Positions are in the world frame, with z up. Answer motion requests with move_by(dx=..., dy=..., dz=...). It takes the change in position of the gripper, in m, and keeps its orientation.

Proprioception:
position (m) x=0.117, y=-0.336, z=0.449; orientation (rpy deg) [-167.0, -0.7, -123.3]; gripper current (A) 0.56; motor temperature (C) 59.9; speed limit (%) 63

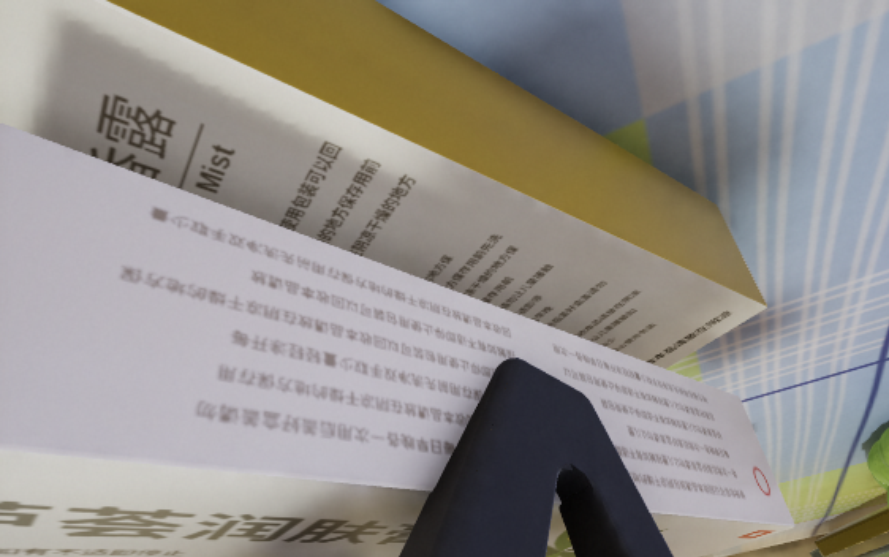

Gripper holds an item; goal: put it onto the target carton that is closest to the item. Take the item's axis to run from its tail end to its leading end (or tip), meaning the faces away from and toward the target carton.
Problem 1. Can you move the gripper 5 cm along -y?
move_by(dx=0.000, dy=-0.050, dz=0.000)
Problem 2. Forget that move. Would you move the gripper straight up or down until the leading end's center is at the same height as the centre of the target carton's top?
move_by(dx=0.000, dy=0.000, dz=-0.017)
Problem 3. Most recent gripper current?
0.56 A
